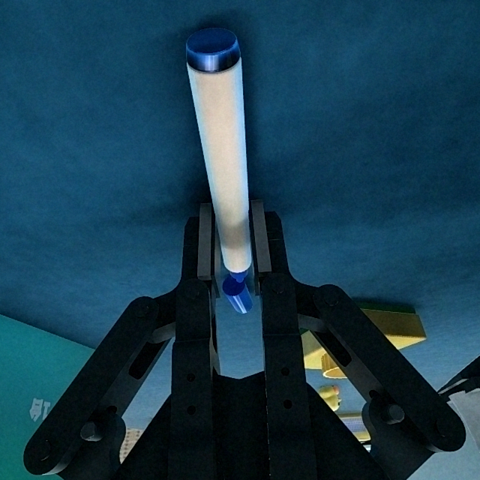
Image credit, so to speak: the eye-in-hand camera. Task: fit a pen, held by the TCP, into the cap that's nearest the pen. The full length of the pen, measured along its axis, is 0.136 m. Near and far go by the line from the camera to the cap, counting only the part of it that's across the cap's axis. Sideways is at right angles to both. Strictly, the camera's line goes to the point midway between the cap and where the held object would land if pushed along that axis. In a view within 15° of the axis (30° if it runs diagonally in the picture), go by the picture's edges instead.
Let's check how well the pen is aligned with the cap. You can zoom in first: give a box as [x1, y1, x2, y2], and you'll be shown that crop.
[190, 210, 290, 310]
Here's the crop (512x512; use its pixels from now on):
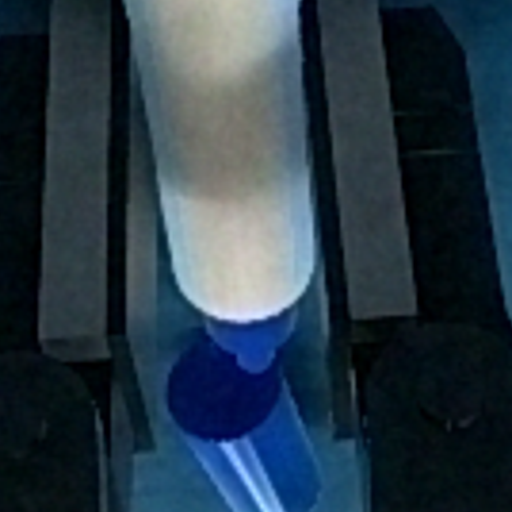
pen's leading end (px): (255, 357)
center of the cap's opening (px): (223, 386)
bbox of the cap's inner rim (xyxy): [170, 337, 277, 438]
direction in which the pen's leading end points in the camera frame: [0.05, 0.55, 0.83]
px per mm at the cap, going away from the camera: 7.5
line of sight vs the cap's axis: 29°
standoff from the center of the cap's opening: 6 mm
